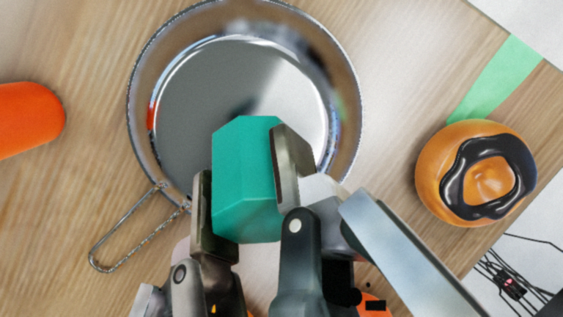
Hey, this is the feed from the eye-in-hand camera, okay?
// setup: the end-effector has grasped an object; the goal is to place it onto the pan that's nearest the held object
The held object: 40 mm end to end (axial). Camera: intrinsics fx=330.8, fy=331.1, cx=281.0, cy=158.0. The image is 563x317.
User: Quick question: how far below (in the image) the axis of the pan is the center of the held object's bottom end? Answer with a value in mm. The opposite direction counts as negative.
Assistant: 1
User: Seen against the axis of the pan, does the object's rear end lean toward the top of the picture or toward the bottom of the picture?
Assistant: down
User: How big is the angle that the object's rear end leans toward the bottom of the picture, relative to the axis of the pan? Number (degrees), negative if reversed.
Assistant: 35
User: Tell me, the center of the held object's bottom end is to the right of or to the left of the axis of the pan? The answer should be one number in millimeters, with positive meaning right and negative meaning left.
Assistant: 7
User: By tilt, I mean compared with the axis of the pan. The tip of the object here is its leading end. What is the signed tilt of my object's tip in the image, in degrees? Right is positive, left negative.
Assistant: -6°
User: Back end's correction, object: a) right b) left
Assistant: b
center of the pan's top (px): (242, 132)
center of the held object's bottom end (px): (254, 144)
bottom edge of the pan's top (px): (245, 214)
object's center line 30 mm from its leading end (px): (259, 201)
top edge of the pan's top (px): (239, 36)
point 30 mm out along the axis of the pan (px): (235, 148)
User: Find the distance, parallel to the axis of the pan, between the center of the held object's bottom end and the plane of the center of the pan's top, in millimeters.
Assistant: Unclear when looking along the axis: probably 7 to 25 mm. A side view would settle it.
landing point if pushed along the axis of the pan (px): (256, 135)
